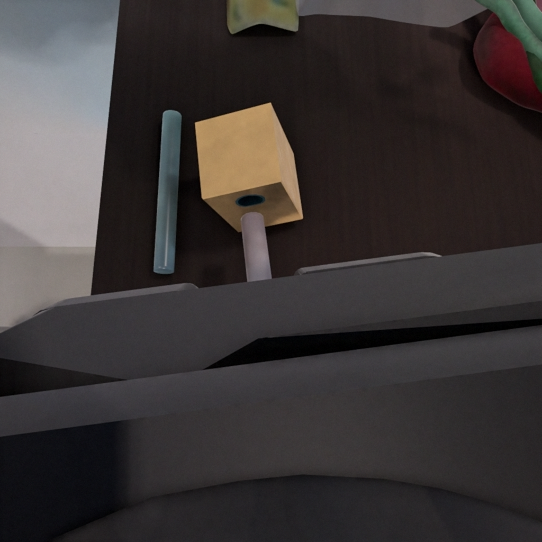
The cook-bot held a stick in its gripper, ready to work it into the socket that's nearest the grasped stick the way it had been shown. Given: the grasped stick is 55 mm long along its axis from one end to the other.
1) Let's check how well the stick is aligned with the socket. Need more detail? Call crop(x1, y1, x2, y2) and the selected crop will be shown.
crop(180, 190, 320, 330)
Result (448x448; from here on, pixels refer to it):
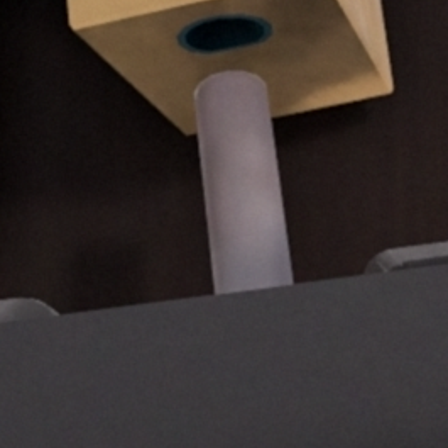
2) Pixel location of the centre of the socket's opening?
(224, 35)
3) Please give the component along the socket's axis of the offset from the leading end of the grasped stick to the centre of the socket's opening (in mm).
7.2 mm
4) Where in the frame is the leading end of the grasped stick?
(230, 92)
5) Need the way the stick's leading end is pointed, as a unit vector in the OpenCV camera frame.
[-0.12, -0.87, 0.48]
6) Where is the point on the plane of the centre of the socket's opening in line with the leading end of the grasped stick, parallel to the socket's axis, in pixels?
(223, 29)
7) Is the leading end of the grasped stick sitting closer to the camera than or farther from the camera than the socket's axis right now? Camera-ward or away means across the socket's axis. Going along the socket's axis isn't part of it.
Closer
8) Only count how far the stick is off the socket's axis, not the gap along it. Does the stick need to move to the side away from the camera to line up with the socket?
Yes
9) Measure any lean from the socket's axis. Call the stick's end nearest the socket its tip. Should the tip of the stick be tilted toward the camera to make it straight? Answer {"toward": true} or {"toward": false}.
{"toward": true}
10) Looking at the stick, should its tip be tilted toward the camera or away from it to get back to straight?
toward
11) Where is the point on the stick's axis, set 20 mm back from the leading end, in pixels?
(250, 259)
